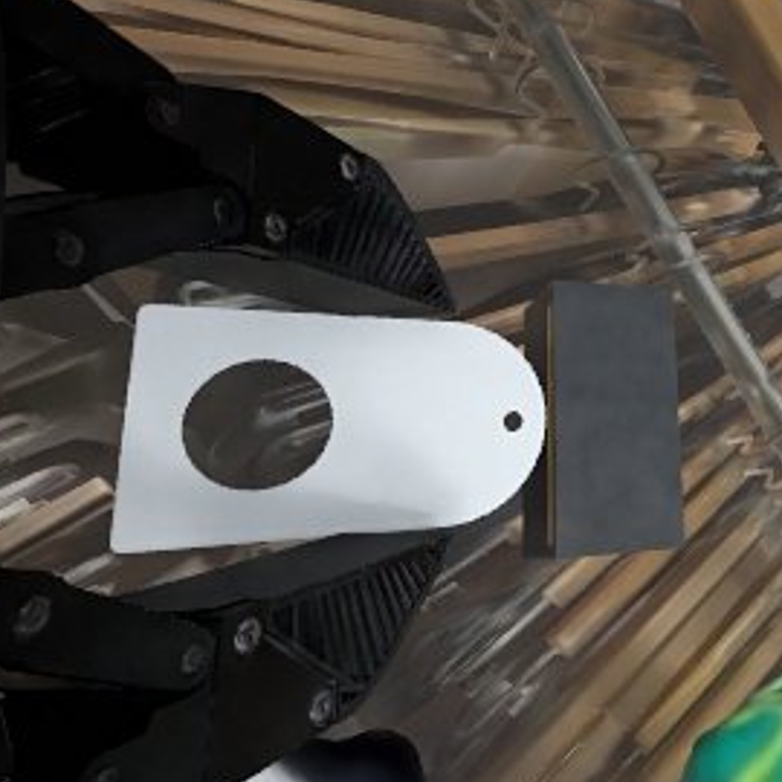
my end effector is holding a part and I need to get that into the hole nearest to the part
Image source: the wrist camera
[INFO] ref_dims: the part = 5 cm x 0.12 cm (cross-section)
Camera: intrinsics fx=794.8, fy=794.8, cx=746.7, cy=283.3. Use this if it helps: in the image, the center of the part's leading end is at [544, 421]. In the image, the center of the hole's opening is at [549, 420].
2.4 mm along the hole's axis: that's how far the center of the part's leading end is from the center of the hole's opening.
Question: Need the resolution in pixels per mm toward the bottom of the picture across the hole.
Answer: 3.7
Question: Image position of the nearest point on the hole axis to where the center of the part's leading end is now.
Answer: [541, 420]
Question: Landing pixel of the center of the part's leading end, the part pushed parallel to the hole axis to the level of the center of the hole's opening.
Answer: [553, 421]
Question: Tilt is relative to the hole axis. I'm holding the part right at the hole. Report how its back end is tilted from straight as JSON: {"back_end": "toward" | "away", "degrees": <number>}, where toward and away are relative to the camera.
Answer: {"back_end": "toward", "degrees": 4}
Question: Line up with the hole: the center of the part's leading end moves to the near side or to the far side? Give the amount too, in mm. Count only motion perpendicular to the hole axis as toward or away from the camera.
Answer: Unclear from this view: somewhere between 2 mm to the near side and 9 mm to the far side. I'd look again from closer, or from another side.
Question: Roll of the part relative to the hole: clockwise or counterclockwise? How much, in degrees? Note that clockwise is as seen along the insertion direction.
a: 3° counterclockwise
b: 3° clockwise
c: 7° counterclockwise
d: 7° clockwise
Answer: d
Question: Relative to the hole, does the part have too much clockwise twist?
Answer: Yes.
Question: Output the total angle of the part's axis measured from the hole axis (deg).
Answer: 4
